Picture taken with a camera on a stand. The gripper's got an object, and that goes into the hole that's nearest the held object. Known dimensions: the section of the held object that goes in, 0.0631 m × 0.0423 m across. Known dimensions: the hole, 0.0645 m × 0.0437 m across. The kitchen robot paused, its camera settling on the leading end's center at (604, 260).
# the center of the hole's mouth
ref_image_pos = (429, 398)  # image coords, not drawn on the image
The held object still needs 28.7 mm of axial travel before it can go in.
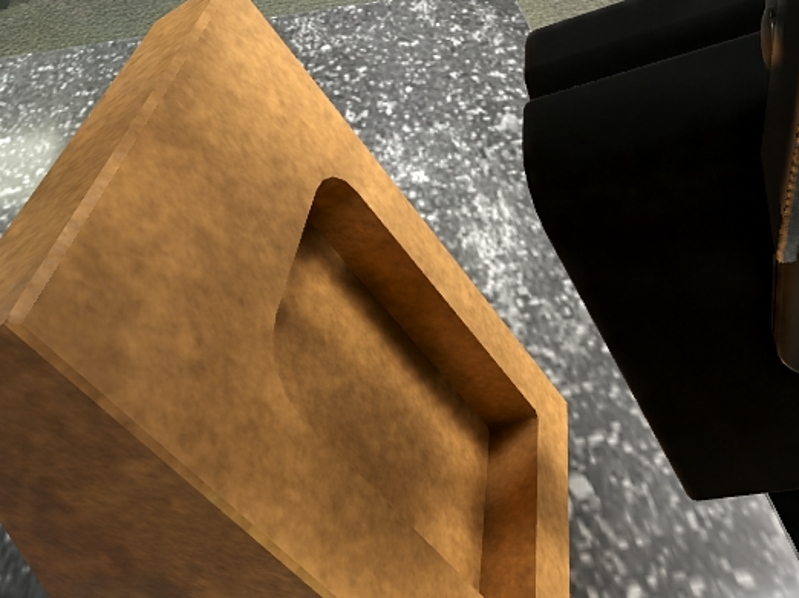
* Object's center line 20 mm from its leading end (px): (746, 219)
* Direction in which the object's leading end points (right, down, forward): [-0.87, 0.29, 0.40]
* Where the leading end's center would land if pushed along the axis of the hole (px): (438, 323)

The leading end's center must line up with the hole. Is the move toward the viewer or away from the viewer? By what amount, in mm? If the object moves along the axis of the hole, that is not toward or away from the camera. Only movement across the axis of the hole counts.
Toward, 11.3 mm

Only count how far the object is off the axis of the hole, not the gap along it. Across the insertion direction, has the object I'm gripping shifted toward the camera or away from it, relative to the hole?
It has shifted away from the camera.

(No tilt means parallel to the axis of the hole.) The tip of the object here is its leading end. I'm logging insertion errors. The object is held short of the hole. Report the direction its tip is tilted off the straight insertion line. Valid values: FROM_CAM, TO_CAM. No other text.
TO_CAM

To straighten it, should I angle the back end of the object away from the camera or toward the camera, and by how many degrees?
Toward the camera, 4 degrees

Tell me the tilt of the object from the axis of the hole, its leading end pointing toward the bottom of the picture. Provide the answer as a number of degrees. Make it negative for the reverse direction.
-5

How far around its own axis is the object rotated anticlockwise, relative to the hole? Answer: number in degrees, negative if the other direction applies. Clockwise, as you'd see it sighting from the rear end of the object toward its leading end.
1
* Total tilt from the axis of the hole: 6 degrees
